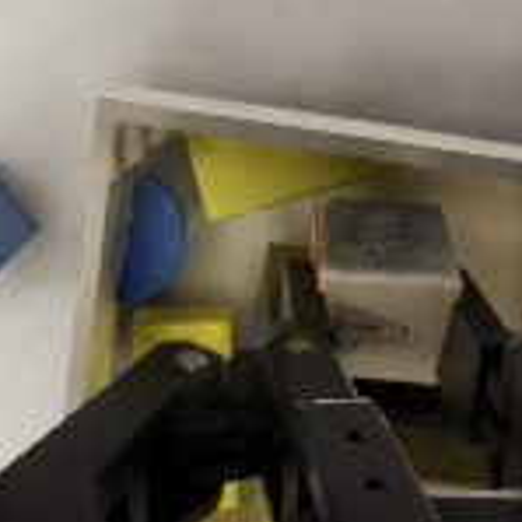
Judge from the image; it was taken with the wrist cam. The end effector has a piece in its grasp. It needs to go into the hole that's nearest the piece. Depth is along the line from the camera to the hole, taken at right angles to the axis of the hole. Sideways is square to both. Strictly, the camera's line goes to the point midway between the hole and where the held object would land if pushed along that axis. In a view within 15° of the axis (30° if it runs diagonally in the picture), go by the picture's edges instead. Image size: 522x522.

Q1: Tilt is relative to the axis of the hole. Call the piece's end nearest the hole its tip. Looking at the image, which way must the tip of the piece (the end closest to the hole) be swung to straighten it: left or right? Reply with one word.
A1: left
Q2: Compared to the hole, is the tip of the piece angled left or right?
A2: Right.
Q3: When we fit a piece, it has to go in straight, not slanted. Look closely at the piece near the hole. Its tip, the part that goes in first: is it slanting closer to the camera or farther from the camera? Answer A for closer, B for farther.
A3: A
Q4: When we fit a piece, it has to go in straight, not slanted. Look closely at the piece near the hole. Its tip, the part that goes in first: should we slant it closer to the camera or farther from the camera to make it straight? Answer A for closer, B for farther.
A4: B
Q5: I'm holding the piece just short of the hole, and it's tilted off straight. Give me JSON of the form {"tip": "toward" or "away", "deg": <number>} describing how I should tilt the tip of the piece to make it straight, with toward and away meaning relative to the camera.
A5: {"tip": "away", "deg": 7}
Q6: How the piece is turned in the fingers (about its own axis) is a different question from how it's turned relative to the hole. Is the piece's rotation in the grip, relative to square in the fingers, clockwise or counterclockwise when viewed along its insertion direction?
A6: Clockwise
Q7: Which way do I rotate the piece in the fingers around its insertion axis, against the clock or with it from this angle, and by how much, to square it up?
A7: Against the clock, 3°
